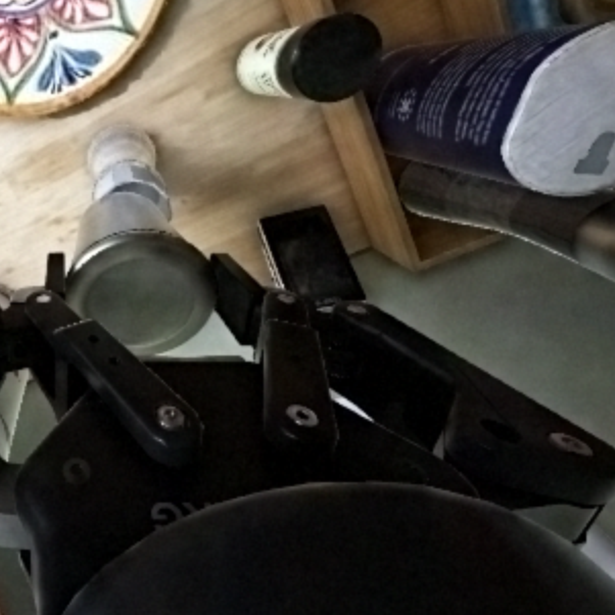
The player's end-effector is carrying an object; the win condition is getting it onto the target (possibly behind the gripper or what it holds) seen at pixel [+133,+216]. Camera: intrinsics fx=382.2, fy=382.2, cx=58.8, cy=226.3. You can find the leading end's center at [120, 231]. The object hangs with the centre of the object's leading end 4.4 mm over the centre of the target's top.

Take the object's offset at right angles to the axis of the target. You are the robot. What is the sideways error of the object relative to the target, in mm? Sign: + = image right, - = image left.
-8 mm
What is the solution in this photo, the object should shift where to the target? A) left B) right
B
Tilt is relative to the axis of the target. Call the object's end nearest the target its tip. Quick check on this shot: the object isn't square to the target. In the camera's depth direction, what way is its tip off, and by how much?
Toward the camera, 9°
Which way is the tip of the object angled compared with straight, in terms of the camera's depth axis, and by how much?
Toward the camera, 9°
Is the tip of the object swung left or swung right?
It's swung left.
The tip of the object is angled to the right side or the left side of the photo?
It is angled to the left side.
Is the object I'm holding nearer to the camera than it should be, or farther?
It's farther than it should be.
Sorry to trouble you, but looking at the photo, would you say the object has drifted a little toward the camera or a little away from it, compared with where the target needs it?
away
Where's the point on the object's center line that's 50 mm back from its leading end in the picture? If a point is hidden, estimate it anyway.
[134, 285]
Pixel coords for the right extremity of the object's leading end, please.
[164, 222]
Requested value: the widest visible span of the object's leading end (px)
87 px
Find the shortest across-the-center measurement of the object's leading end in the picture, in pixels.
74 px
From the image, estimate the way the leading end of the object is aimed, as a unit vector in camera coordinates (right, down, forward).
[0.02, -0.48, 0.88]
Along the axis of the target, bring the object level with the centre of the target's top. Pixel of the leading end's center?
[120, 228]
